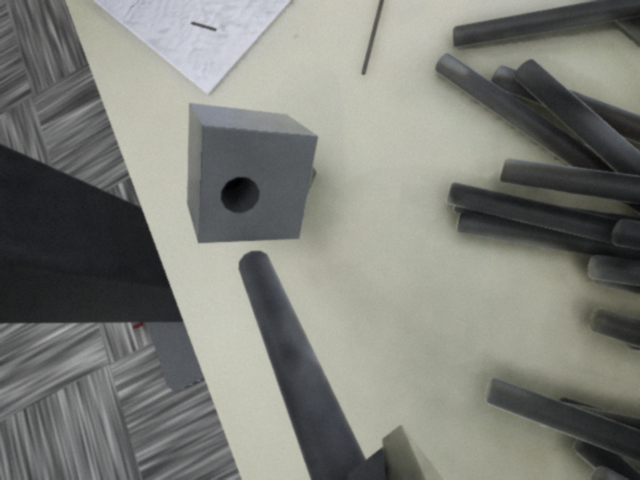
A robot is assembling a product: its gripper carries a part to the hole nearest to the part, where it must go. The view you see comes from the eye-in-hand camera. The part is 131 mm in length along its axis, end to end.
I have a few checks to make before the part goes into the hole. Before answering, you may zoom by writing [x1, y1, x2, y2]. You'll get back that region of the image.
[120, 140, 320, 340]
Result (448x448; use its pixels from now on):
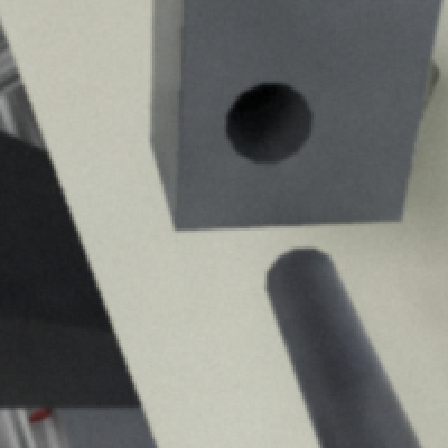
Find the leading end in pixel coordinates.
[298, 272]
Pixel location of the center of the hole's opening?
[270, 124]
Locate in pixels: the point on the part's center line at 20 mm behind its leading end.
[332, 353]
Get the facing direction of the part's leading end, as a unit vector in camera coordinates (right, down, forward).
[-0.37, -0.50, 0.78]
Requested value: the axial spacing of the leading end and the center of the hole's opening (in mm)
12
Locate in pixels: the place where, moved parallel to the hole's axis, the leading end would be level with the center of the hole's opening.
[280, 233]
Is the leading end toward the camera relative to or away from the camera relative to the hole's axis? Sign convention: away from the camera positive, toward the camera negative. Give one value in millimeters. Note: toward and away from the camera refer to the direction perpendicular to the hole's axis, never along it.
19
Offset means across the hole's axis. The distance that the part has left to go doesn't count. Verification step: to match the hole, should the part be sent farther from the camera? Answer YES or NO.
NO
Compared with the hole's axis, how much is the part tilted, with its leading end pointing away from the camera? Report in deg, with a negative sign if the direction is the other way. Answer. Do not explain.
0.8
